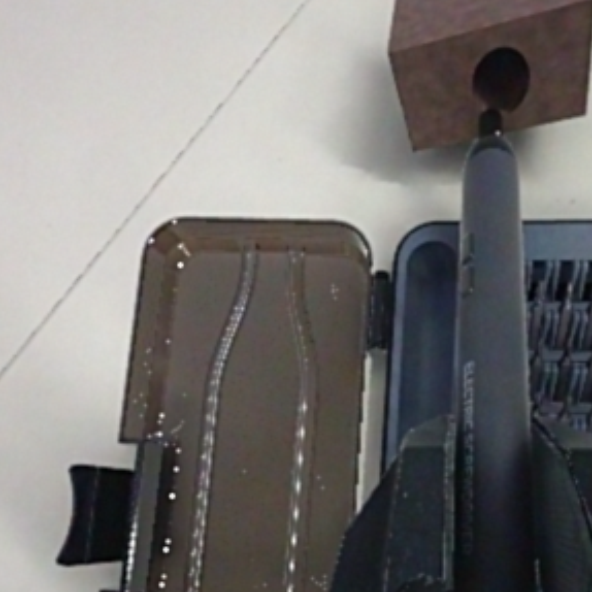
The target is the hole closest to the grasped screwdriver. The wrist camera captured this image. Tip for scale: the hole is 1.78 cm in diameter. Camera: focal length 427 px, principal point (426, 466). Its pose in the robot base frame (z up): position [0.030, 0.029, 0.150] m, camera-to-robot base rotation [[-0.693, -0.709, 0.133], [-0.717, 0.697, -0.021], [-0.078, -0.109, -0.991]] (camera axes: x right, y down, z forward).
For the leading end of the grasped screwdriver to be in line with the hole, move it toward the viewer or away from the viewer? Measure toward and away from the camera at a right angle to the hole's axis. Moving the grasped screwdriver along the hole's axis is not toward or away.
Toward
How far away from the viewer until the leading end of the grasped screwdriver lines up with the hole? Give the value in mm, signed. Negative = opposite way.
-4.1
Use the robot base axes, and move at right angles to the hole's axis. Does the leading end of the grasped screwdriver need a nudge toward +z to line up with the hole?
Yes
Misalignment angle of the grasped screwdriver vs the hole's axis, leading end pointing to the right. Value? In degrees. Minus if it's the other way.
-1
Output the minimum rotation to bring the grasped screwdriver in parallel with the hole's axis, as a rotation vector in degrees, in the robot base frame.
[0, 0, -1]
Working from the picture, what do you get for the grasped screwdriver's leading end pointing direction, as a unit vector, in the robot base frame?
[0.68, -0.69, -0.25]
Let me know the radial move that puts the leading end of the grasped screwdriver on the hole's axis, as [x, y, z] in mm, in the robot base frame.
[-1.3, -2.6, 4.2]
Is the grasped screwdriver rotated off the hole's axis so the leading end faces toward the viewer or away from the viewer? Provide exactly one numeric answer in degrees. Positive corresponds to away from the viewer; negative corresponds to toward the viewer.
0
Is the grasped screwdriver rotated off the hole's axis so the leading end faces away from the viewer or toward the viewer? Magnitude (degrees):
0 deg
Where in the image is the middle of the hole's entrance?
(500, 83)
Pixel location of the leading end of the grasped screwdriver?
(490, 121)
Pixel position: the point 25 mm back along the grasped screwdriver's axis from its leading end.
(490, 179)
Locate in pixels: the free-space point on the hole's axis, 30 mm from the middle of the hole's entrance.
(500, 151)
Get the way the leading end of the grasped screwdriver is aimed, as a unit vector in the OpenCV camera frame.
[0.05, -0.94, 0.35]
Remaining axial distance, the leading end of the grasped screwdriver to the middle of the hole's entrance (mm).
9.9 mm
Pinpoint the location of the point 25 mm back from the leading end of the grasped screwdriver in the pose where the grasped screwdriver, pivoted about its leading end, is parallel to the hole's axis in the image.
(489, 179)
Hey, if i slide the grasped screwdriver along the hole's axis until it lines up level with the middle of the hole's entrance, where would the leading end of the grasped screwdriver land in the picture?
(490, 100)
